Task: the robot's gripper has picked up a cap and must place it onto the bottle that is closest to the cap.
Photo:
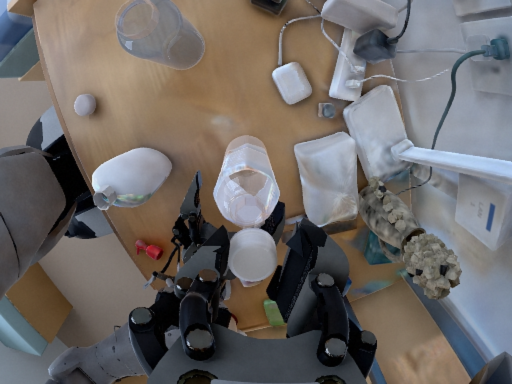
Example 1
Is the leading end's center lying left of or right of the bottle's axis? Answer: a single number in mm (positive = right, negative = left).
0
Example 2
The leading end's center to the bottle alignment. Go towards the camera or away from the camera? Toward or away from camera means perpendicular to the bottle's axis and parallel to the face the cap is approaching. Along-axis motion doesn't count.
towards
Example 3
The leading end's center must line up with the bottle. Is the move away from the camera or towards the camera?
towards
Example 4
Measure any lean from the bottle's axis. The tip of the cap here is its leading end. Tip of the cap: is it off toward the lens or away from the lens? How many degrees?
Away from the lens, 5°
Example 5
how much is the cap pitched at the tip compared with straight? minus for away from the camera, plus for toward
-5°
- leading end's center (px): [252, 248]
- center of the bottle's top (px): [250, 217]
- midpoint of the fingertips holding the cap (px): [253, 241]
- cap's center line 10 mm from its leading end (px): [252, 256]
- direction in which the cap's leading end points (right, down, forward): [-0.03, -0.30, 0.95]
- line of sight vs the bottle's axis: 29 degrees
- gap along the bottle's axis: 35 mm
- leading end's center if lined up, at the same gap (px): [251, 244]
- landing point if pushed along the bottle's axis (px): [250, 221]
